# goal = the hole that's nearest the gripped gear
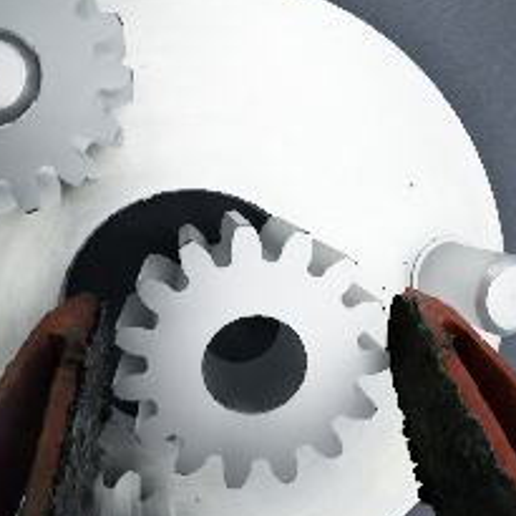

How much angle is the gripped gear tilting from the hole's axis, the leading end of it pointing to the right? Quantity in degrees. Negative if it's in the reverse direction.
4
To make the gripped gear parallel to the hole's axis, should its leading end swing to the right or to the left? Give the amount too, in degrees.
left, 4°
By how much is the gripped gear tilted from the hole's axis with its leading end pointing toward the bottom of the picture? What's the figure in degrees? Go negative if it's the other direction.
-1
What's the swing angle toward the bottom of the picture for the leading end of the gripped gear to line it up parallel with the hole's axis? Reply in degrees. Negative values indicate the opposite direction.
1
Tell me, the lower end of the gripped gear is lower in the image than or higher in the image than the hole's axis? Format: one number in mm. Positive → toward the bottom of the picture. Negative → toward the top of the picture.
-0.5
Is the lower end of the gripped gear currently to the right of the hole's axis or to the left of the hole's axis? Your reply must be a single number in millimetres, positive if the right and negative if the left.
8.5
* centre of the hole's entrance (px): x=191, y=322
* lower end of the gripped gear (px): x=239, y=324
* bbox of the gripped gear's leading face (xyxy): [126, 210, 349, 426]
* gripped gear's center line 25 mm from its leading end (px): x=254, y=365
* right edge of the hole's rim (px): x=320, y=318
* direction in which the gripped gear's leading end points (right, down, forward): [0.03, 0.03, 1.00]
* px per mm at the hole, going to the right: 5.2
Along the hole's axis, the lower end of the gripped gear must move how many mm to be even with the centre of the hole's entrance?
Can't tell exactly from nearly end-on: about 0 to 11 mm. A look from the side would help.
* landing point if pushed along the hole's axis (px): x=235, y=319
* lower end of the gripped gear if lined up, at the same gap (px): x=193, y=327
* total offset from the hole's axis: 8.6 mm
